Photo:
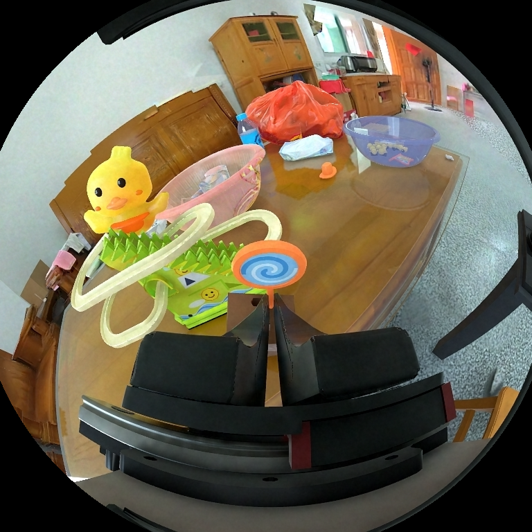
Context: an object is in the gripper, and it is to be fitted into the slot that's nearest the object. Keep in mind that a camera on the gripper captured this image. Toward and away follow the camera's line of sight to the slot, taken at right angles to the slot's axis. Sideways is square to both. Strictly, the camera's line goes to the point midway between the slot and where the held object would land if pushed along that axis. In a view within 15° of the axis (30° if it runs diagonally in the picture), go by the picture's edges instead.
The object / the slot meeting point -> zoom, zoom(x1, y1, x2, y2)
zoom(230, 230, 340, 340)
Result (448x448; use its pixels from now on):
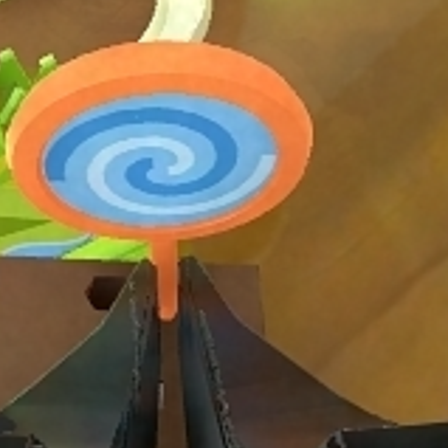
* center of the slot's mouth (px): (145, 295)
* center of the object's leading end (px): (165, 311)
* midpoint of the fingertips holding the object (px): (166, 249)
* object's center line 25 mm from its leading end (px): (163, 252)
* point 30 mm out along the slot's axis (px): (175, 232)
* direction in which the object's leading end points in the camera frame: [0.04, 0.58, 0.81]
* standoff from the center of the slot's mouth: 2.7 mm
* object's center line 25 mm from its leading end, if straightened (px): (193, 262)
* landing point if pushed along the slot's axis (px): (163, 316)

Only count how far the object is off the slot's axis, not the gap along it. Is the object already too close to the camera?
Yes
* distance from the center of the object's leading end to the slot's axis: 5.6 mm
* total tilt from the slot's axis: 12°
